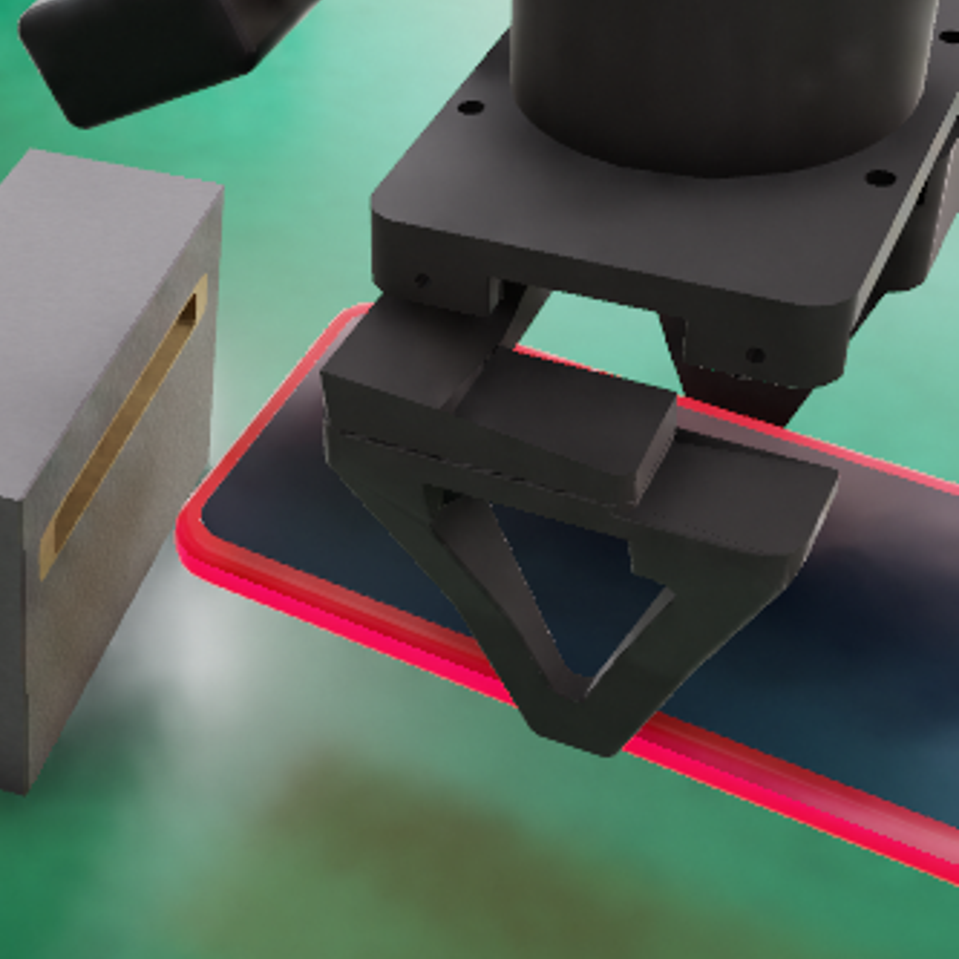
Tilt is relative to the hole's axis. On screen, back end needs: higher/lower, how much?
Higher, 7°

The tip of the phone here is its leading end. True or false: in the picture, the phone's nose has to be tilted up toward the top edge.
False

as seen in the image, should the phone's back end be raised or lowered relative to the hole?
it should be raised.

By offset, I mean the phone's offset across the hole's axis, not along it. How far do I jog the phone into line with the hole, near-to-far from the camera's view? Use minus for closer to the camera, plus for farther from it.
+4 mm

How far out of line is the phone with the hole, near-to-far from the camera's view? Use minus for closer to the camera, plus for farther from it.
-4 mm

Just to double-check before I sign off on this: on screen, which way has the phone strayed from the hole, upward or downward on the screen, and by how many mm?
Upward, 5 mm

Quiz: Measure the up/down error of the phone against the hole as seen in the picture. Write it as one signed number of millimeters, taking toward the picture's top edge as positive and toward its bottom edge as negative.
+5 mm

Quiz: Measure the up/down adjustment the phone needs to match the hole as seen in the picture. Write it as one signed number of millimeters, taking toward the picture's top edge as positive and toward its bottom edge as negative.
-5 mm

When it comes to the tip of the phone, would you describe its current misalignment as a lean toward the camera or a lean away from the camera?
Away

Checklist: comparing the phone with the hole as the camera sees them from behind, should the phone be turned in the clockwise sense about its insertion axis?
Yes
